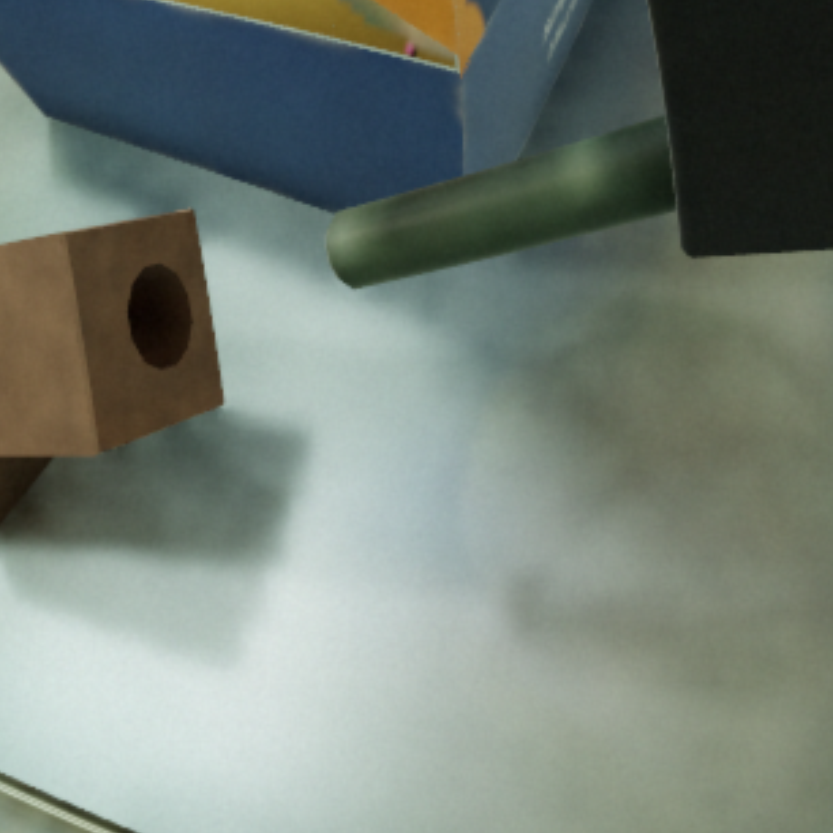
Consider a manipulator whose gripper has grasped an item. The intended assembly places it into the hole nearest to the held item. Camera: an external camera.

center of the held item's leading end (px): [342, 251]
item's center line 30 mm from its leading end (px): [603, 181]
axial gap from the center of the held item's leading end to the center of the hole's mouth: 30 mm
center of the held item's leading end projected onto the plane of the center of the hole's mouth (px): [128, 285]
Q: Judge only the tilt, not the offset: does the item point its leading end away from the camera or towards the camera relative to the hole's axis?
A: away
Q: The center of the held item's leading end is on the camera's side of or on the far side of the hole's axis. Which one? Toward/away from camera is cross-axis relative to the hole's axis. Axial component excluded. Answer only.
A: camera's side
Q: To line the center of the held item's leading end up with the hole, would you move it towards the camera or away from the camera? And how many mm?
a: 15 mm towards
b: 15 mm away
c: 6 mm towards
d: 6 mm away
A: d
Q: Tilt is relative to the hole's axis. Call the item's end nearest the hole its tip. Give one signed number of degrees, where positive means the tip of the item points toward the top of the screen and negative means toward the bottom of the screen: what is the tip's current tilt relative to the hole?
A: -3
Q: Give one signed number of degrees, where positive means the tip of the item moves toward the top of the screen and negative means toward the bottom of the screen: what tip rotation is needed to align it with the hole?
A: 3
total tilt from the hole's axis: 4°
